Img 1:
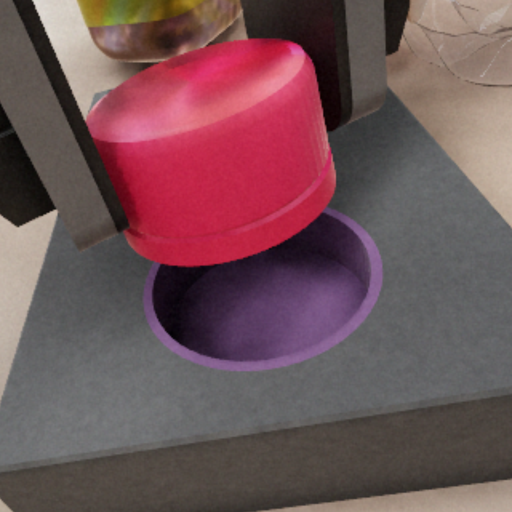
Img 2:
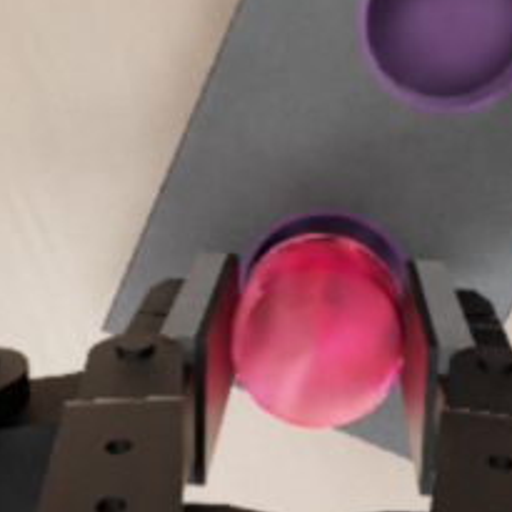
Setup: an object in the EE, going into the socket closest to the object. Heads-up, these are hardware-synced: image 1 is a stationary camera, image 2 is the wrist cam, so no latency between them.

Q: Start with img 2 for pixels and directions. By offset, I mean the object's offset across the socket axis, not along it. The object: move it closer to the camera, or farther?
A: Farther
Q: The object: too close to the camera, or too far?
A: Too close
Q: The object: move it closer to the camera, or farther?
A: Farther
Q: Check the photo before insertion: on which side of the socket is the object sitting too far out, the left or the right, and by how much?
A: The left, 1 mm
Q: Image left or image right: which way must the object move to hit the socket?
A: Image right
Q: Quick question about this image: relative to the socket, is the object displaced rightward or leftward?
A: It's displaced leftward.
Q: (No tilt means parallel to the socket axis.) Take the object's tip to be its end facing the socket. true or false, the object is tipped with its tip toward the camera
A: false
